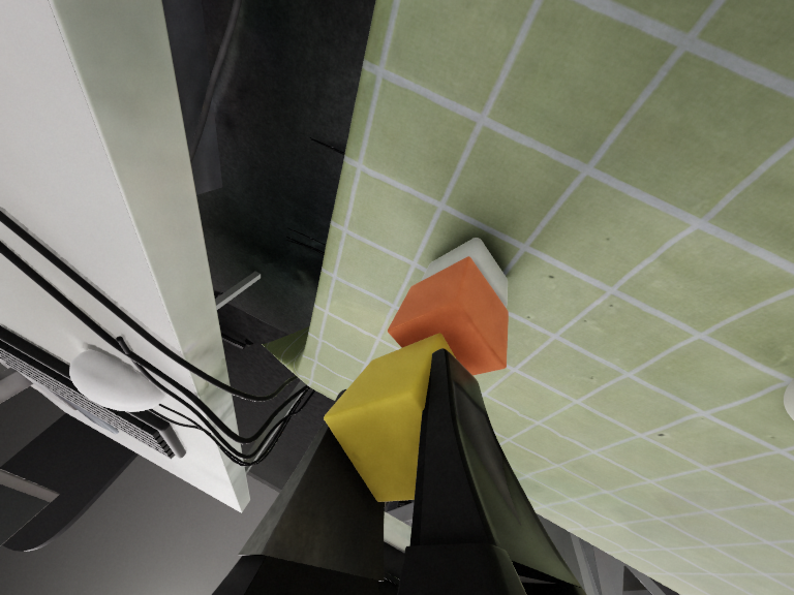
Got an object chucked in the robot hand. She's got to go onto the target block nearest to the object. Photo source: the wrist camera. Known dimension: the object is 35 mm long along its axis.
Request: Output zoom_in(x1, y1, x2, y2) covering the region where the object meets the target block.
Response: zoom_in(210, 230, 550, 570)
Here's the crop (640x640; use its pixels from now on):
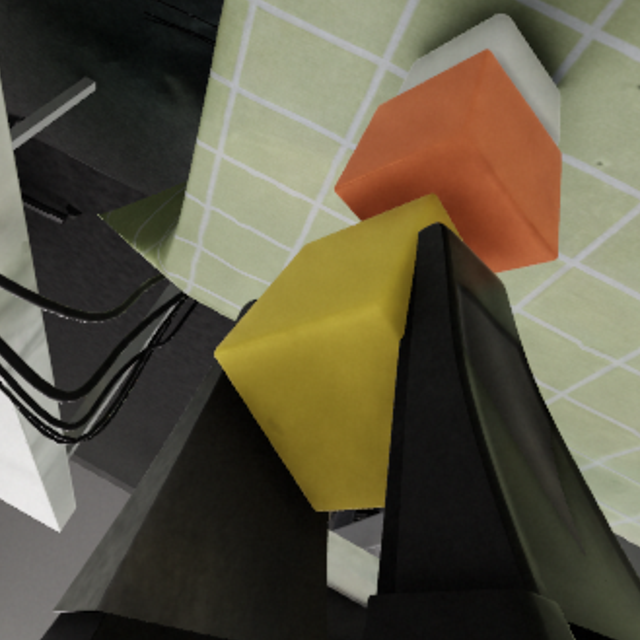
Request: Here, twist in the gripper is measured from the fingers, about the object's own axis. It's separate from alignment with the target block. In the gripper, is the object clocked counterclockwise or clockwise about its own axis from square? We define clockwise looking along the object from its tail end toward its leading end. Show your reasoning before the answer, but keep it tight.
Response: Across its leading end, its midline runs from [364, 218] to [442, 349]
Square in the fingers, that would run from [361, 220] to [446, 349]
So it's rolled about 3° clockwise
=> Clockwise
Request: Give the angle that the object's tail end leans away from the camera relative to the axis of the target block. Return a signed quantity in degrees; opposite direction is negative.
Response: -16
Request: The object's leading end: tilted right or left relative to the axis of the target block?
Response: Right
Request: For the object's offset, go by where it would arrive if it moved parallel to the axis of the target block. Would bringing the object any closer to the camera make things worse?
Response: No
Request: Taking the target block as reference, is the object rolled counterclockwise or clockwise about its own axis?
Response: Clockwise
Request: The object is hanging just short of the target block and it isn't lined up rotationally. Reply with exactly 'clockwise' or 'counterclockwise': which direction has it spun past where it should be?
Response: clockwise
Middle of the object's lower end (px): [404, 285]
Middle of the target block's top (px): [439, 224]
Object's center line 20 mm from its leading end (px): [374, 351]
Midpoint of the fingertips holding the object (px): [372, 298]
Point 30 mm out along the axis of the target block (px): [403, 354]
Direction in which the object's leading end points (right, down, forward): [0.36, -0.30, 0.88]
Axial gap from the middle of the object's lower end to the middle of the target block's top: 9.3 mm
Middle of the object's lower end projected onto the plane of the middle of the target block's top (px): [414, 252]
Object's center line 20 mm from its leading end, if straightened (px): [377, 374]
